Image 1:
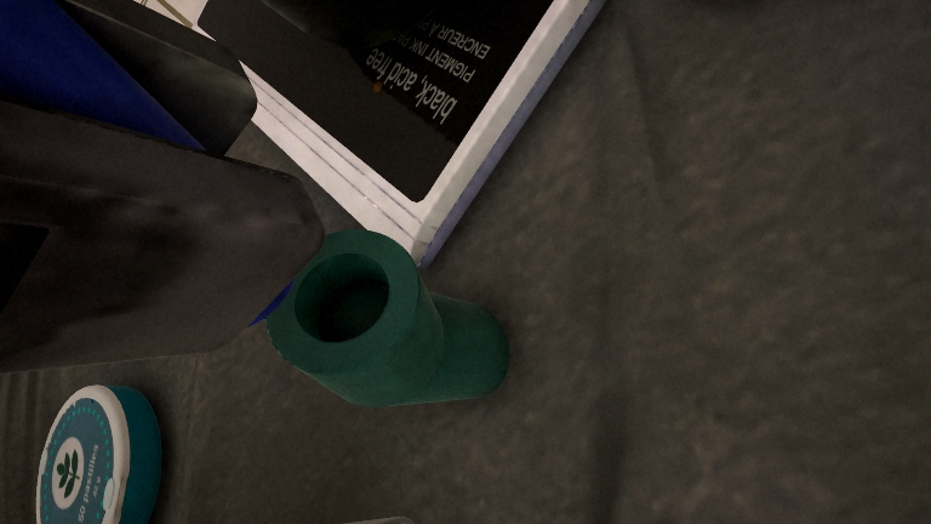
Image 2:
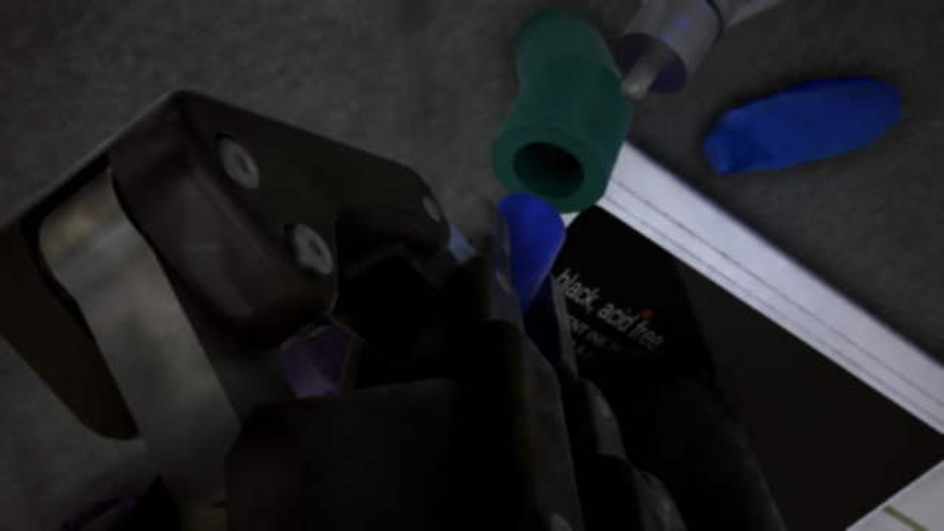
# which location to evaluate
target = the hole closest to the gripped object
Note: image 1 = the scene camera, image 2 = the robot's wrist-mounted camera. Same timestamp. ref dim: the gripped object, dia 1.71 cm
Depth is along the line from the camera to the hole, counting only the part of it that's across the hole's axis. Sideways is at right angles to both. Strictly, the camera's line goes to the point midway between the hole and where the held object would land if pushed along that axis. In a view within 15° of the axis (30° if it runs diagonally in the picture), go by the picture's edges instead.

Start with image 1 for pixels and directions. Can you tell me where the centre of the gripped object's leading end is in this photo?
[237, 271]

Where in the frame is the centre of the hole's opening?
[341, 295]

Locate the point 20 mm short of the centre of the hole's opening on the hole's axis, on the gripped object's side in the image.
[294, 240]

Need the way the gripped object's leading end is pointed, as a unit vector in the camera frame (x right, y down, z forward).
[0.09, 0.38, 0.92]

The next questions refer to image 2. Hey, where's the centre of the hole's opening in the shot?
[547, 170]

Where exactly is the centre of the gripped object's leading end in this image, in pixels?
[529, 223]

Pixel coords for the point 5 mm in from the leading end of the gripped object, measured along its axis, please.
[520, 237]

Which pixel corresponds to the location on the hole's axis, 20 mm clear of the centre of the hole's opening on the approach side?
[523, 228]

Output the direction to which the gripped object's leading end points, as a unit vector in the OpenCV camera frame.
[0.40, -0.66, 0.64]

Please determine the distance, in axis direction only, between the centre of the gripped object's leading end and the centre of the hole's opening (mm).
25

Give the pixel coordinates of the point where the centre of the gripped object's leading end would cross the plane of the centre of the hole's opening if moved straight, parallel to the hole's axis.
[561, 148]

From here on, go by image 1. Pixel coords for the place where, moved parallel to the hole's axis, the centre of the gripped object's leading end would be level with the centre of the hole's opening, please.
[312, 334]

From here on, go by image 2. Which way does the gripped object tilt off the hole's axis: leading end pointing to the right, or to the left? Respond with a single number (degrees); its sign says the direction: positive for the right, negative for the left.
5

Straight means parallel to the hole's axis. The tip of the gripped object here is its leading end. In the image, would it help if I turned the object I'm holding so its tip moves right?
No

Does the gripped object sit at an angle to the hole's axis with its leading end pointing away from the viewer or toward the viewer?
Away

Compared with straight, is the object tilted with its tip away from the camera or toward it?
It's tilted with its tip away from the camera.

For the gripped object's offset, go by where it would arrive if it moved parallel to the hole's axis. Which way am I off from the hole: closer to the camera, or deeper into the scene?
Closer to the camera.

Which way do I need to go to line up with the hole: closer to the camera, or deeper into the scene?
Deeper into the scene.

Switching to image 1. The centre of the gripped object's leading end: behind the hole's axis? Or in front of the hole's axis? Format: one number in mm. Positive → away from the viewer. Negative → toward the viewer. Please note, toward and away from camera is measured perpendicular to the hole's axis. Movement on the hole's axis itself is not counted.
-2
